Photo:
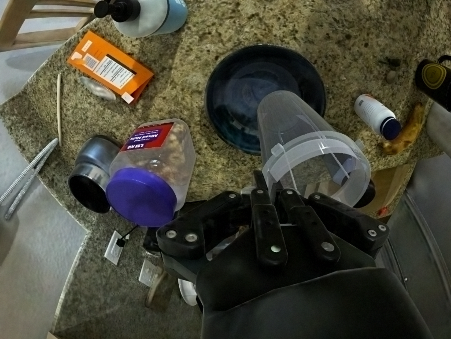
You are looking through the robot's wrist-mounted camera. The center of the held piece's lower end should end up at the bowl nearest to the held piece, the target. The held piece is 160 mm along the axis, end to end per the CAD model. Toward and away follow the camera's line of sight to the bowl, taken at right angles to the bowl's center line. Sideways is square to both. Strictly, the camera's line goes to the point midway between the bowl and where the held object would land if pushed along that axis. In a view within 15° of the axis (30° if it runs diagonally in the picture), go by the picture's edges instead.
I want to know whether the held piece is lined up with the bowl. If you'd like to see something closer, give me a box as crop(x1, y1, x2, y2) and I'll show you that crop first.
crop(140, 0, 370, 230)
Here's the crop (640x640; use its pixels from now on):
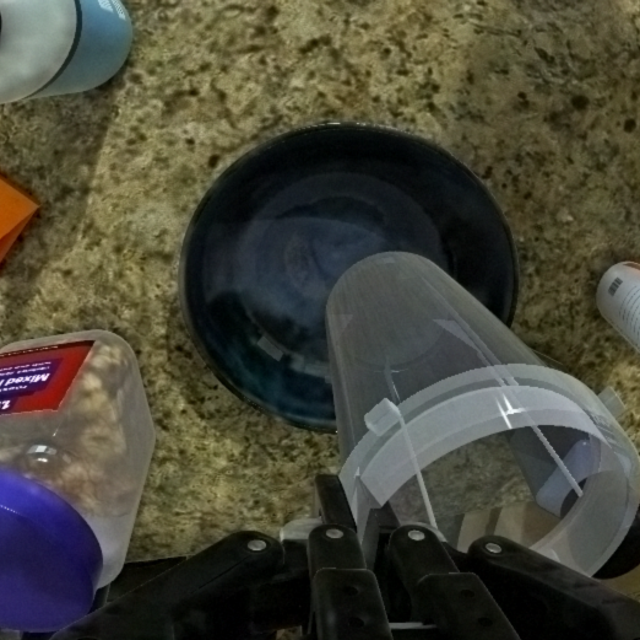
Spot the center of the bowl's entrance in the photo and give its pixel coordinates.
(356, 295)
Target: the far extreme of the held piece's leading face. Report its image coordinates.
(411, 366)
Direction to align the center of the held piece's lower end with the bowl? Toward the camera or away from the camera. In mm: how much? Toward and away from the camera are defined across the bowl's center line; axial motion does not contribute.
15.6 mm toward
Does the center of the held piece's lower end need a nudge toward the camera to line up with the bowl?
Yes
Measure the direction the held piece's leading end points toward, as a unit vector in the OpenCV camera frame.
[0.00, -0.66, 0.75]
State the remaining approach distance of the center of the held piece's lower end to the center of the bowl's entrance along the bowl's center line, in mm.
3.8 mm
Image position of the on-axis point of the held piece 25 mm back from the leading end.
(403, 335)
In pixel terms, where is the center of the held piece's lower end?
(391, 313)
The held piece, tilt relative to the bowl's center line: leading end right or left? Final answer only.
Left
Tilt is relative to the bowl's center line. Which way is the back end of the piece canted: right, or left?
It's canted right.
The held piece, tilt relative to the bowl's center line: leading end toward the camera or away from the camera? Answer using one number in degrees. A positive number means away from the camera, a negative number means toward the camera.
-2
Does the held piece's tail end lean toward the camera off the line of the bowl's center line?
No
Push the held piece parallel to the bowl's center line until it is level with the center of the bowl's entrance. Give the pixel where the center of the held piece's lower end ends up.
(390, 310)
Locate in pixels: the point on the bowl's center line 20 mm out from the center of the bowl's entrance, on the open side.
(361, 310)
